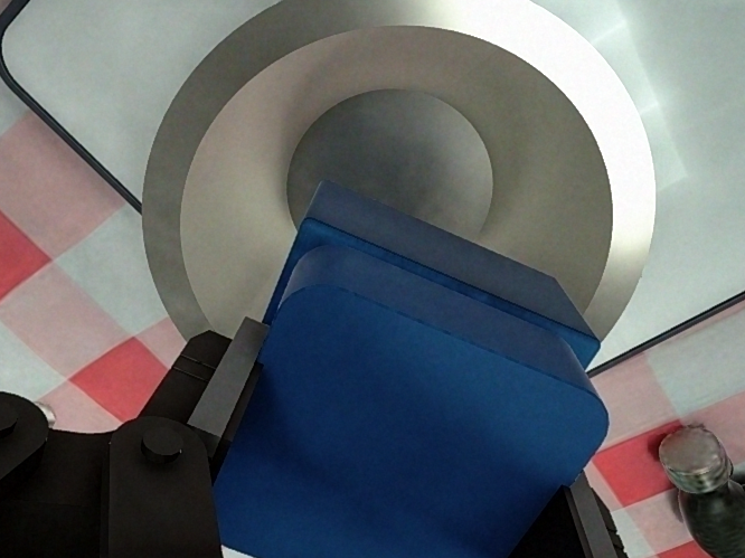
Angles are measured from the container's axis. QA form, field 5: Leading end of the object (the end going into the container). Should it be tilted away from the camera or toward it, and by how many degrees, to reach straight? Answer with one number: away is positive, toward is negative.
-10°

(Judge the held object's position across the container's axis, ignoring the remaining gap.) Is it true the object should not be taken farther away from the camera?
Yes

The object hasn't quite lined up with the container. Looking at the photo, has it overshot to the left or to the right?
It has overshot to the left.

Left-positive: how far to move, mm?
-1.8 mm
